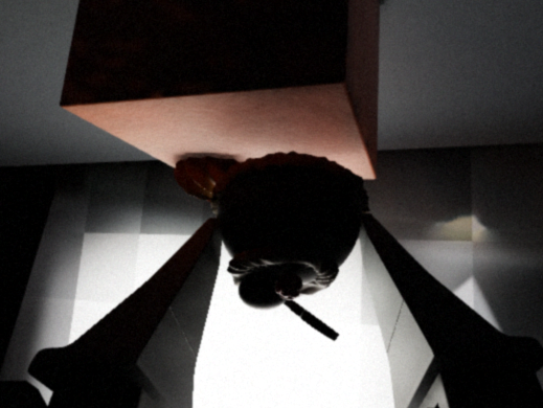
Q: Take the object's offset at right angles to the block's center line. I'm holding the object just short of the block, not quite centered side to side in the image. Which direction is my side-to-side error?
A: Rightward.
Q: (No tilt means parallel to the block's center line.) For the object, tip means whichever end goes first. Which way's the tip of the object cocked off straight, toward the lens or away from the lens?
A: Away
